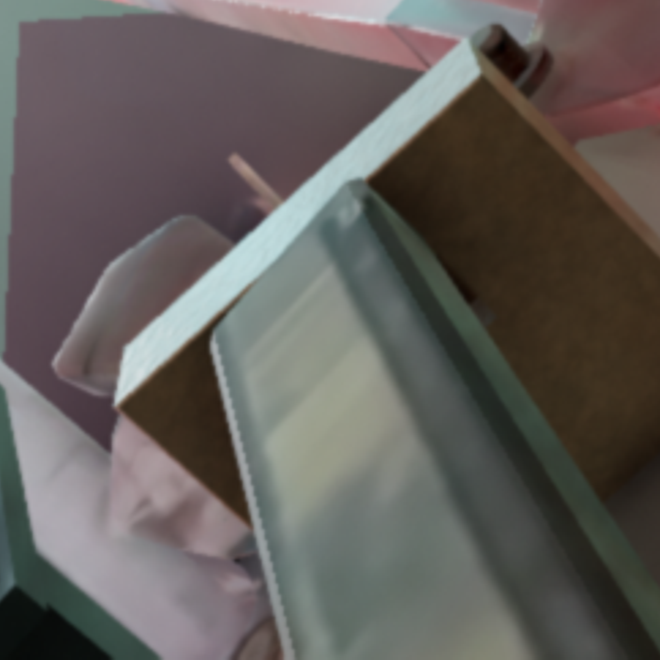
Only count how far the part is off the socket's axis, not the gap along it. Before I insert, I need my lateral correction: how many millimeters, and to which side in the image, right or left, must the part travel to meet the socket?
7.5 mm, right
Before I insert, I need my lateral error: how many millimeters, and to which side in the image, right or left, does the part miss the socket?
7.5 mm, left
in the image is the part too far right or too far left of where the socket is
too far left
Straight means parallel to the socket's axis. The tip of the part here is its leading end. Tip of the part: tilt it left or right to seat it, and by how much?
Right by 12°
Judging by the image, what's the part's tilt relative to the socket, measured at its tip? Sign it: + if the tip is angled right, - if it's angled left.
-12°
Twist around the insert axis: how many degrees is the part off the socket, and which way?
2°, counterclockwise
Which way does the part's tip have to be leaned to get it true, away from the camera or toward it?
Toward
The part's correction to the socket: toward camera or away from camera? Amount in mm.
Away from camera, 15.6 mm.
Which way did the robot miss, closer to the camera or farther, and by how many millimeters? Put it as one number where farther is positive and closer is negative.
-15.6 mm
